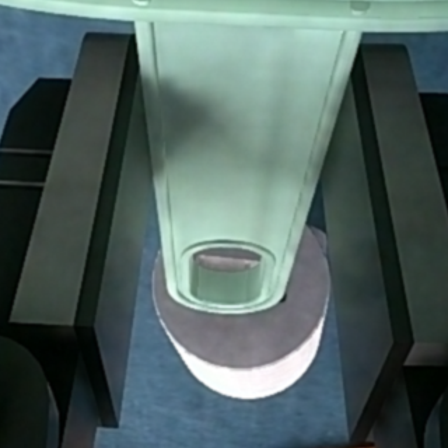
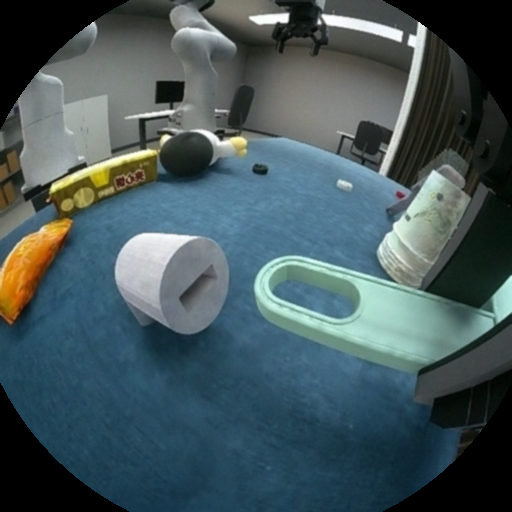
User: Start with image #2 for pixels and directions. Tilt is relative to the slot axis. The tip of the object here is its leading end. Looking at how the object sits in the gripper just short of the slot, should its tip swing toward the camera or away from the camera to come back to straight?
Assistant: Its tip should swing 2° away from the camera.

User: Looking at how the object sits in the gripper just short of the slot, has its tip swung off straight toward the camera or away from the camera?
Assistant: Its tip has swung 2° toward the camera.

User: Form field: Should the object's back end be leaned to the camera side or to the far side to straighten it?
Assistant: The back end should be leaned 2° to the camera side.

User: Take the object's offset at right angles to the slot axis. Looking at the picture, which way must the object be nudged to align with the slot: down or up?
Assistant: Down

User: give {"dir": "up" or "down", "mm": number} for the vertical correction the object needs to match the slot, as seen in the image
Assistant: {"dir": "down", "mm": 8.1}

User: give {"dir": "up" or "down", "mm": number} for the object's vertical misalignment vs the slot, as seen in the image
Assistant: {"dir": "up", "mm": 8.1}

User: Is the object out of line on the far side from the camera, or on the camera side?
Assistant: On the camera side, 9.7 mm.

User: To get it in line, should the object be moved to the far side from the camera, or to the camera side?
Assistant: To the far side from the camera, 9.7 mm.

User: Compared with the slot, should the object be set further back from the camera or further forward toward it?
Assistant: Further back

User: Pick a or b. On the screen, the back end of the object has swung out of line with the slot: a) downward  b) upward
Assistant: a

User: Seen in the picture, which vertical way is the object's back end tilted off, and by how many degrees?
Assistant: Down, 9°

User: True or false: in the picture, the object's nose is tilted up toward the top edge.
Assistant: True

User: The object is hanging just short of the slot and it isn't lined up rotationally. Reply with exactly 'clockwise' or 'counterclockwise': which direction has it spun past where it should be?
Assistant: counterclockwise
